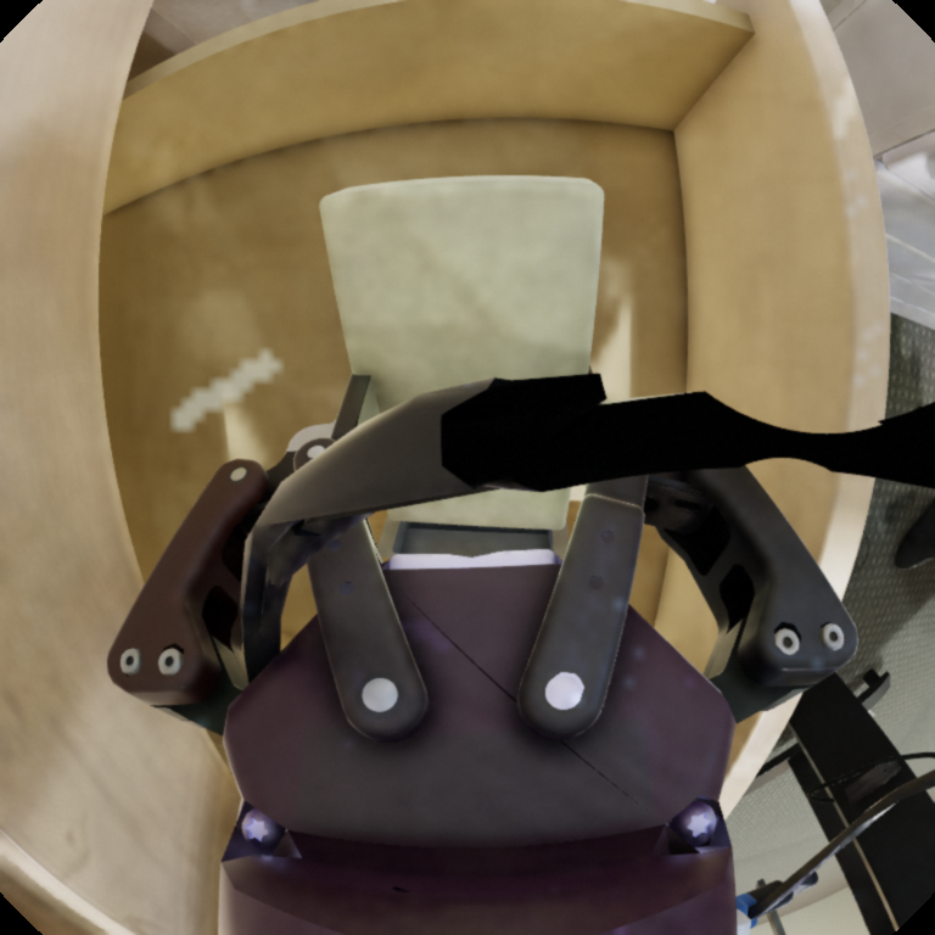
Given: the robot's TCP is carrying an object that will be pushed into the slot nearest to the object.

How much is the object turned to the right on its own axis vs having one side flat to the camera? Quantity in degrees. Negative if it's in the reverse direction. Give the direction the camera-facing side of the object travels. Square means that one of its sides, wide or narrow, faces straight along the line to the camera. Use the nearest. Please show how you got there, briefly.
Across its leading end, its midline runs from (395, 500) to (563, 509)
Square to the camera, that would run from (393, 509) to (562, 501)
So it's rolled about 8° to the left
Final answer: -8
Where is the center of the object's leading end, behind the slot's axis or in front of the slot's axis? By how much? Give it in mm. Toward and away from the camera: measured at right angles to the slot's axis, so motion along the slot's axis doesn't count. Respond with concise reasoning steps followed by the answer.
Leading end at (477, 505), slot at (473, 536)
Gap along the axis ≈ 22.0 mm
Pushed straight in, it lands at (479, 542)
Its miss has a component of 6.2 px toward the viewer
Scale that way ≈ 1.8 px/mm
Offset = 6.2 / 1.8 = 3.4 mm
Final answer: 3.4 mm in front
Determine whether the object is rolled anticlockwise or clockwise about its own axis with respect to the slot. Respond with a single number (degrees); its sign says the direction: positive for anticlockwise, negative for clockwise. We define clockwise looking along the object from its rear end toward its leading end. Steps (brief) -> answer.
Across its leading end, its midline runs from (395, 500) to (563, 509)
Matched to the slot, that would run from (395, 501) to (563, 508)
So it's rolled about 1° clockwise
Final answer: -1
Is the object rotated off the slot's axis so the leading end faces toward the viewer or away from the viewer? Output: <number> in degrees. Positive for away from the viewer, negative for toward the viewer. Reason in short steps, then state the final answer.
If it were straight, the object would be seen about 45° from end-on
It's seen about 42° from end-on
Its rear end leans 45 - 42 = 3° toward the viewer, so its leading end points away from the viewer
Final answer: 3
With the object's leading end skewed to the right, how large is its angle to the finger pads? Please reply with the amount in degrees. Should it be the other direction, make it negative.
0
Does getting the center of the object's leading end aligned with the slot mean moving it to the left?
Yes
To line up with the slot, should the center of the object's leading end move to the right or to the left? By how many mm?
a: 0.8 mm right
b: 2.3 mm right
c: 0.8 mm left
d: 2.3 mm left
d
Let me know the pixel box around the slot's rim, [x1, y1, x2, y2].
[391, 511, 553, 561]
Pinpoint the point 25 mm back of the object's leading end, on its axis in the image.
(475, 457)
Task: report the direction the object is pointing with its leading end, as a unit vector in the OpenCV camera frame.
[0.05, 0.73, 0.68]
